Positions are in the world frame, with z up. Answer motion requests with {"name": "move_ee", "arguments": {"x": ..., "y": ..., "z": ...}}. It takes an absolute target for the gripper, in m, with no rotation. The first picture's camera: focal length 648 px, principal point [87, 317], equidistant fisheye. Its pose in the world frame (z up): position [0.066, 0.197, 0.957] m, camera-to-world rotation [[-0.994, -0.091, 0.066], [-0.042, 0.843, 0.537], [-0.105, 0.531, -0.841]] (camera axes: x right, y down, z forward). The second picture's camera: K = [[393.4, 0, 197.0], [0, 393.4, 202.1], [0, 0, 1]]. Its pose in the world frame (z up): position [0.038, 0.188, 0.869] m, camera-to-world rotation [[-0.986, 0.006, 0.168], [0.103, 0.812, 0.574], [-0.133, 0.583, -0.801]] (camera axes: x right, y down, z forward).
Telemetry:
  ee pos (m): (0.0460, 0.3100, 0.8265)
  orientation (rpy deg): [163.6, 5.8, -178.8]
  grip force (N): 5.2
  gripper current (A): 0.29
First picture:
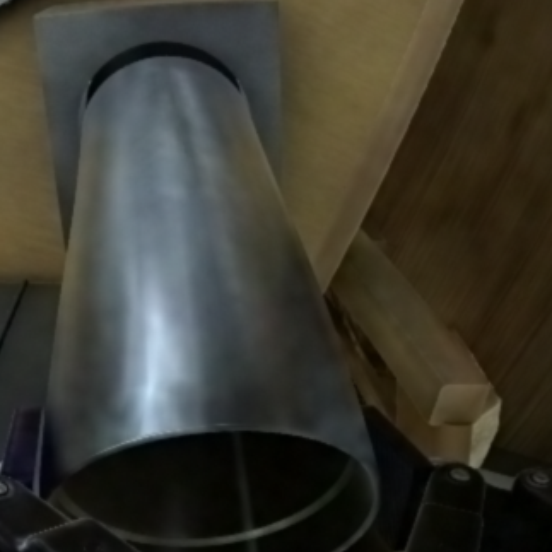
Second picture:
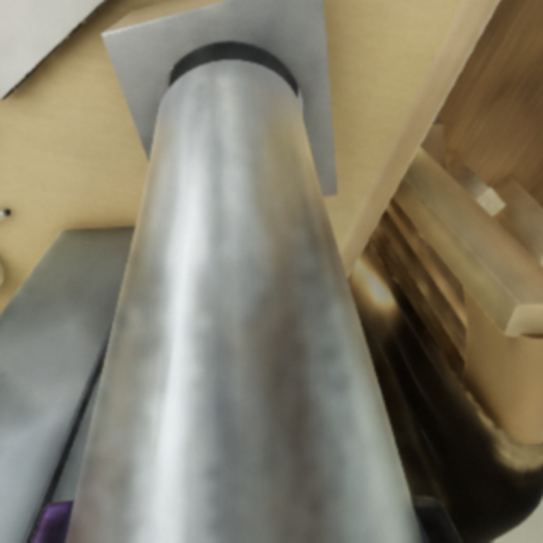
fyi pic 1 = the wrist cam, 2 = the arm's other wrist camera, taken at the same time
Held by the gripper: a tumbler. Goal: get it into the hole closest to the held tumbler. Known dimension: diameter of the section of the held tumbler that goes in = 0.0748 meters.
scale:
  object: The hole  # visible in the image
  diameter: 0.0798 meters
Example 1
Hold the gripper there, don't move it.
{"name": "move_ee", "arguments": {"x": 0.0460, "y": 0.3100, "z": 0.8265}}
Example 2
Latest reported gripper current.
0.29 A
